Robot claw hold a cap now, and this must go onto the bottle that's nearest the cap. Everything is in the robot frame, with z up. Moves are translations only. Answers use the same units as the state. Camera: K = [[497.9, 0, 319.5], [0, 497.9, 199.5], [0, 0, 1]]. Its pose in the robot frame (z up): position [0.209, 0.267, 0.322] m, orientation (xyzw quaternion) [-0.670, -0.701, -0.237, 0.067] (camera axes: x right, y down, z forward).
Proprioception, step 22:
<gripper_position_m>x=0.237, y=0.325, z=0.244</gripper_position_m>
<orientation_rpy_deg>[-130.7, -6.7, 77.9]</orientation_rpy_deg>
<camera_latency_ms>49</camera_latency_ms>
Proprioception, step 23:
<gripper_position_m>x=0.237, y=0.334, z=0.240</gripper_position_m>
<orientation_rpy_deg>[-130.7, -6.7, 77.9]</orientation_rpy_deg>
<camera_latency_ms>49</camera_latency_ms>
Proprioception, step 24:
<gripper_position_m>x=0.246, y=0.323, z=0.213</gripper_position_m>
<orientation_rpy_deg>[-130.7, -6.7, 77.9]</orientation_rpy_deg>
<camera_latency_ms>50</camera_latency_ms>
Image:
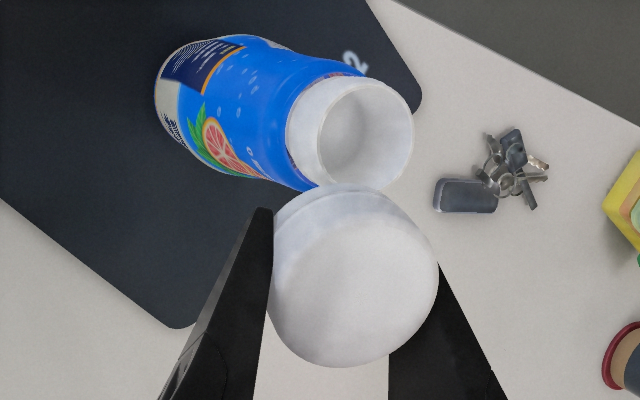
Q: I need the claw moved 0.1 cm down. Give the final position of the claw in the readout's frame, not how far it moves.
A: x=0.246, y=0.323, z=0.212
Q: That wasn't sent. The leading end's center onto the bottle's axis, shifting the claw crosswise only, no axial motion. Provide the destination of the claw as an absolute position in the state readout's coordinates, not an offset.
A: x=0.218, y=0.337, z=0.213
